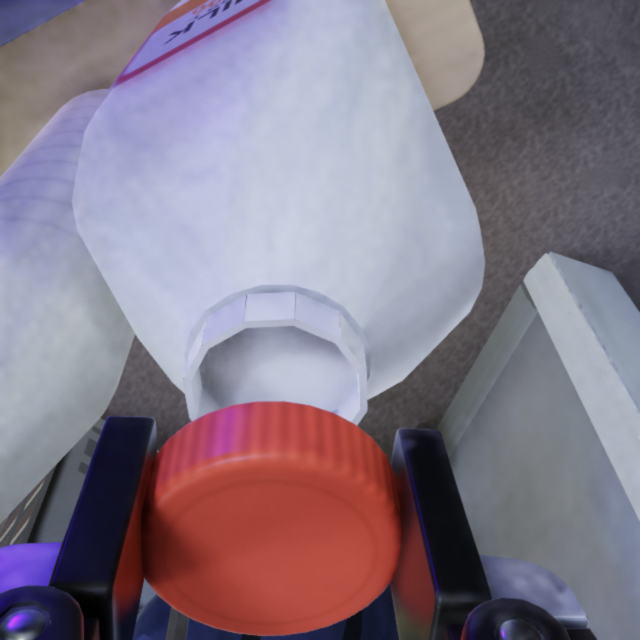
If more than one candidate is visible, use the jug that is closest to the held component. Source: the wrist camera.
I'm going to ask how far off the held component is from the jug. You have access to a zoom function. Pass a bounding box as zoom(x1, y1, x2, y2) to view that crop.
zoom(110, 190, 500, 580)
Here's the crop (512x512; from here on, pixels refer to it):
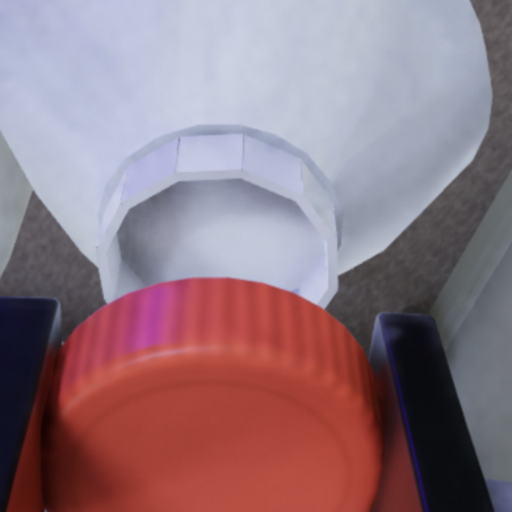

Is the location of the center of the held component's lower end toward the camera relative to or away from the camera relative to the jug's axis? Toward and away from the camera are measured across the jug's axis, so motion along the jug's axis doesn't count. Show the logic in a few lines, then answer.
Leading end at (212, 397), jug at (217, 270)
Gap along the axis ≈ 22.3 mm
Pushed straight on, it lands at (218, 281)
Its miss has a component of 10.6 px away from the camera
Scale that way ≈ 5.56 px/mm
Offset = 10.6 / 5.56 = 1.9 mm
Final answer: away

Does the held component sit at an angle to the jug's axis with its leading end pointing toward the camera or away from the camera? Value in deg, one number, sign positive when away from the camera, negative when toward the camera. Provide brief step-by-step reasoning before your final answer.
If it were straight, the held component would be seen about 46° from end-on
It's seen about 46° from end-on
Its back end leans 46 - 46 = 0°
Final answer: 0

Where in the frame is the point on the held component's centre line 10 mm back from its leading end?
(211, 461)

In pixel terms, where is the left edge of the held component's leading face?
(47, 393)

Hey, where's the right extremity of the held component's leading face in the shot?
(373, 401)

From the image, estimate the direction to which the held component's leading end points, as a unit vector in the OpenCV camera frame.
[-0.03, -0.55, 0.84]

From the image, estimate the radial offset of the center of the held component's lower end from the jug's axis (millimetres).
1.9 mm
